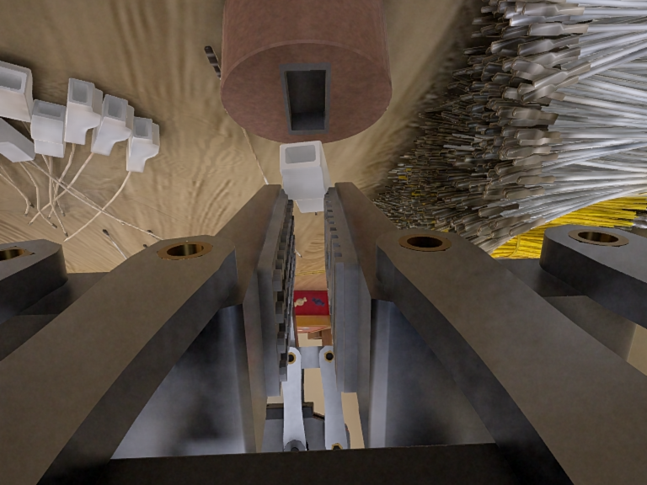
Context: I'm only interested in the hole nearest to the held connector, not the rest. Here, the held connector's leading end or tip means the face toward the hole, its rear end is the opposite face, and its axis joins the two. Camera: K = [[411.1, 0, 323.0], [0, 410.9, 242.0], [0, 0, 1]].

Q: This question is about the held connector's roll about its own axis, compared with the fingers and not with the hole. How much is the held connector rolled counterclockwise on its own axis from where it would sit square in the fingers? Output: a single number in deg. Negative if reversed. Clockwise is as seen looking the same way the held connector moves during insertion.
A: 8
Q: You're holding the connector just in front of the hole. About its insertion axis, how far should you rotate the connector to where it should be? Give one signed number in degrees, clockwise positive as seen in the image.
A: +8°
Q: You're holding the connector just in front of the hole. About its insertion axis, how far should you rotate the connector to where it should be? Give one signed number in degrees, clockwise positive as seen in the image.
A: +8°
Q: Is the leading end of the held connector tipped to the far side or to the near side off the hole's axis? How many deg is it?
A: 3° to the far side
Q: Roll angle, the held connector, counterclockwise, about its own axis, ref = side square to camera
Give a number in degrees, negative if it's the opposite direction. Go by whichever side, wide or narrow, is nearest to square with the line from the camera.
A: 9
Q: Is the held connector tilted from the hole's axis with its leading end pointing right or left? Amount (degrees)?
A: 0°
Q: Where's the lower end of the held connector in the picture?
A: (309, 169)
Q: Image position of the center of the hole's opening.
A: (307, 103)
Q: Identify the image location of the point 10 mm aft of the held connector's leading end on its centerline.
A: (310, 203)
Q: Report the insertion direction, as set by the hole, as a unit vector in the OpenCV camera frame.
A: [-0.04, -0.96, 0.27]
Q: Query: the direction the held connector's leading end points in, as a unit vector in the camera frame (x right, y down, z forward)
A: [-0.04, -0.95, 0.32]
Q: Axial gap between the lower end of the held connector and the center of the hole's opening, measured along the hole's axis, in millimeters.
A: 19.5 mm
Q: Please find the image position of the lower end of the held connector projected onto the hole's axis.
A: (309, 168)
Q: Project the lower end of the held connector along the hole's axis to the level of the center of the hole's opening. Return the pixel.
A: (307, 104)
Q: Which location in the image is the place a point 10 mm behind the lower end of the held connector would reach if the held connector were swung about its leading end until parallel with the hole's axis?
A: (310, 204)
